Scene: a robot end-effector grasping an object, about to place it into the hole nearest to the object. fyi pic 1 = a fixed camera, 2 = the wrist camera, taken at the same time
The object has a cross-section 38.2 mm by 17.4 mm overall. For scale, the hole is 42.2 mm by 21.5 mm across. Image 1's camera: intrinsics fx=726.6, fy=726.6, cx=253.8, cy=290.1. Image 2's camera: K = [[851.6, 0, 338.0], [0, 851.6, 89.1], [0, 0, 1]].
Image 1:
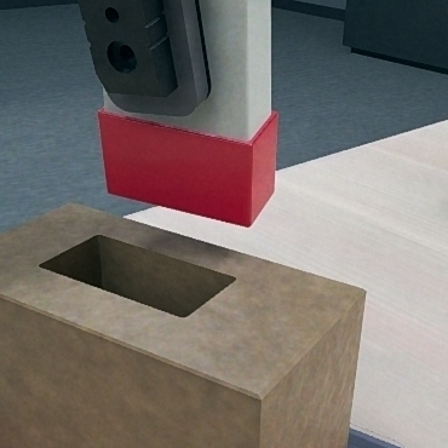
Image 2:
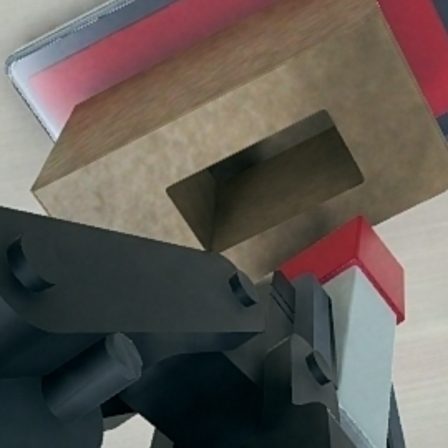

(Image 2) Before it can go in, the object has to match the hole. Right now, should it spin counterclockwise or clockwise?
clockwise

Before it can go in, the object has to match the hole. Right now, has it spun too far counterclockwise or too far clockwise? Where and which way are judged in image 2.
counterclockwise

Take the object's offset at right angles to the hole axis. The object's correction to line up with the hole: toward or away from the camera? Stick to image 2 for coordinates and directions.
Toward

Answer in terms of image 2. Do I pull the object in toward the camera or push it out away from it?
Pull it in toward the camera, 21 mm.

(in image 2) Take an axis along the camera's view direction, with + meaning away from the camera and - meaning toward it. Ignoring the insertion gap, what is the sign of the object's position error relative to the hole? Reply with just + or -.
+

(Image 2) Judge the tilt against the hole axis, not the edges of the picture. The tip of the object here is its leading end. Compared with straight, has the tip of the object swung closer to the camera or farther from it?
farther

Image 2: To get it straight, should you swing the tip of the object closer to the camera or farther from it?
closer

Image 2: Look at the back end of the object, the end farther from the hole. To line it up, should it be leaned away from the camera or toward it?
Away

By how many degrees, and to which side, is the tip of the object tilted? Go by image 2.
9° to the right

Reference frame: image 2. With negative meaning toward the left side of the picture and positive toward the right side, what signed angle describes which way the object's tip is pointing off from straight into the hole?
+9°

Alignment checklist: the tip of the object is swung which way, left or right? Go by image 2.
right

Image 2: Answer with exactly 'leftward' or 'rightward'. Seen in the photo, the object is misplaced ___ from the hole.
rightward

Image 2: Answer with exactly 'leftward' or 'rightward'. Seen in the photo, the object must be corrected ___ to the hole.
leftward

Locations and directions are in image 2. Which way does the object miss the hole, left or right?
right
